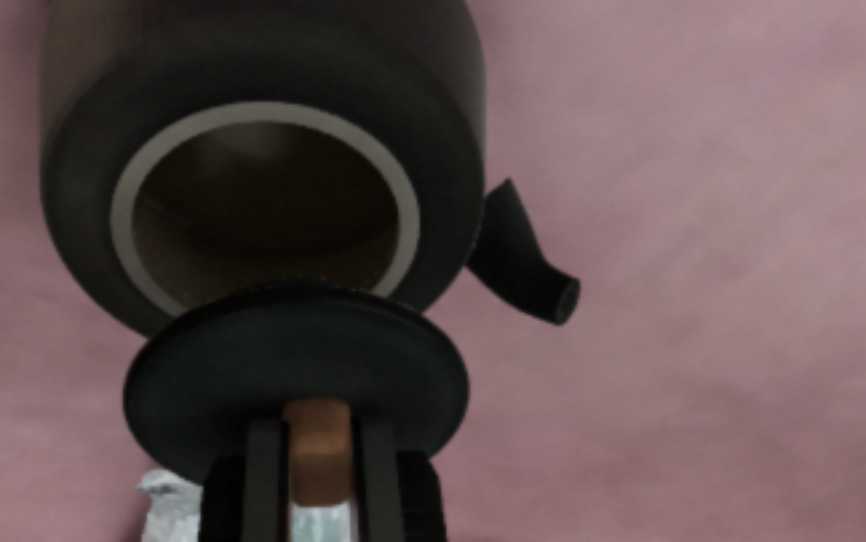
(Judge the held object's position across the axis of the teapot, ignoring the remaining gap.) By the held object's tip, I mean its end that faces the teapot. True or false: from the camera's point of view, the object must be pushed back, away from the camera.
False

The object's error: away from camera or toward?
Away from the camera.

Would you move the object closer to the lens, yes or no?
Yes

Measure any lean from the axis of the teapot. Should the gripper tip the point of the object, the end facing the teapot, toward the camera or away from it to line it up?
Away from it

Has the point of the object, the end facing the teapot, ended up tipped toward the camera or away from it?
Toward the camera

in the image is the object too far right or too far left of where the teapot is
too far right
